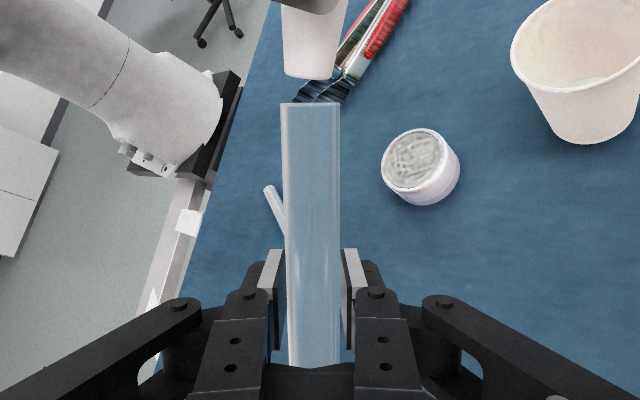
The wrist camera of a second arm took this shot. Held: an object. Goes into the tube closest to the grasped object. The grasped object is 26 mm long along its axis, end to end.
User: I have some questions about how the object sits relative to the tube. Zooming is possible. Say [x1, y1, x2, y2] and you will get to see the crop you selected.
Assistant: [230, 0, 380, 150]
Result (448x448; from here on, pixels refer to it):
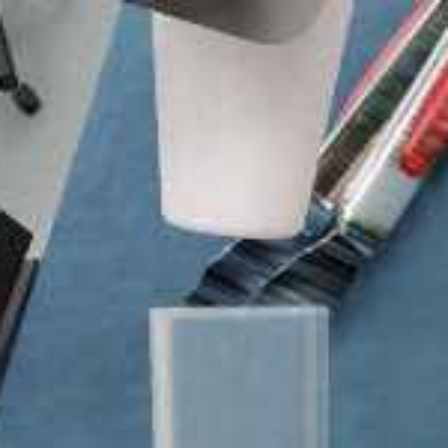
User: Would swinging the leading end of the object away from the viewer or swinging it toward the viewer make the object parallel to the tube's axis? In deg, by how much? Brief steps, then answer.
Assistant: If it were straight, the object would be seen about 94° from end-on
It's seen about 82° from end-on
Its rear end leans 94 - 82 = 12° toward the viewer, so its leading end points away from the viewer
=> toward, 12°
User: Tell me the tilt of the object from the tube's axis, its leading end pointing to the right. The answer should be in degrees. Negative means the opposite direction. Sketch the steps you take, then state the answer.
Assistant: Leading end at (232, 226)
10 mm back along its center line: (241, 127)
If it were straight, that would be at (231, 127)
The difference has a component of 9.8 px to the right
At about 9.53 px/mm, that's 9.8 / 9.53 = 1.0 mm
Its rear end leans asin(1.0 / 10) = 6° that way, so its leading end points to the left
=> -6
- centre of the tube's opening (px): (239, 307)
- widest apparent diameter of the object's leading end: 142 px
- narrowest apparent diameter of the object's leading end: 21 px
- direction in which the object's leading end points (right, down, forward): [-0.10, 0.90, 0.42]
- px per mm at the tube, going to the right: 8.5
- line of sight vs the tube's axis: 90°
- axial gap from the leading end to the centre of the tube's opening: 8.5 mm
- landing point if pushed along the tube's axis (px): (234, 307)
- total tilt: 13°
